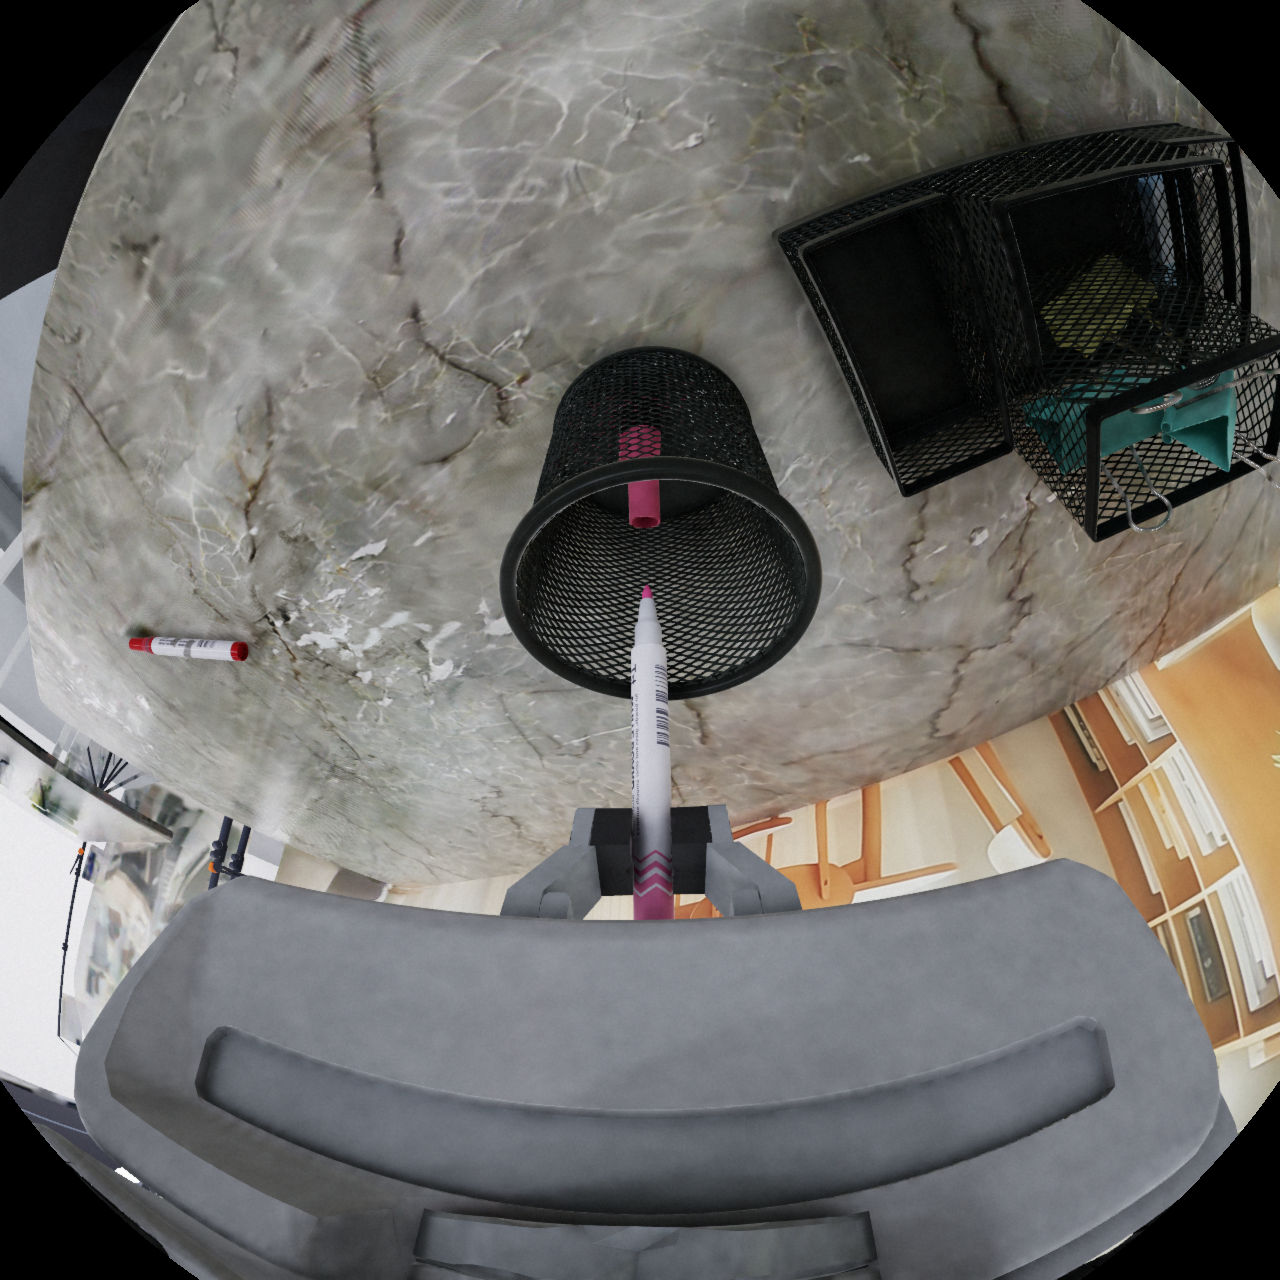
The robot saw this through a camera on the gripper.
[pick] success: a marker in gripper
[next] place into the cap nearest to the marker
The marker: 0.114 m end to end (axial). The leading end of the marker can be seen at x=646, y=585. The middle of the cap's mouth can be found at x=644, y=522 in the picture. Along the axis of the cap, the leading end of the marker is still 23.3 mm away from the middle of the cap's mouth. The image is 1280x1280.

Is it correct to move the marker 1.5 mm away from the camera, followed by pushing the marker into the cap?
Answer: No. Tilt the marker's back end 17° away from the camera, pivoting on its leading end. Then make that move, and guide it straight in.
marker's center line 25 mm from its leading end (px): x=648, y=653
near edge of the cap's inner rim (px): x=644, y=516
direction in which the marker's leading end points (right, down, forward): [-0.01, -0.88, 0.47]
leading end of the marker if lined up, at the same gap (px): x=647, y=586
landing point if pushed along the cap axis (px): x=644, y=520
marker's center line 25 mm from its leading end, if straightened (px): x=649, y=660
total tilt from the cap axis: 17°
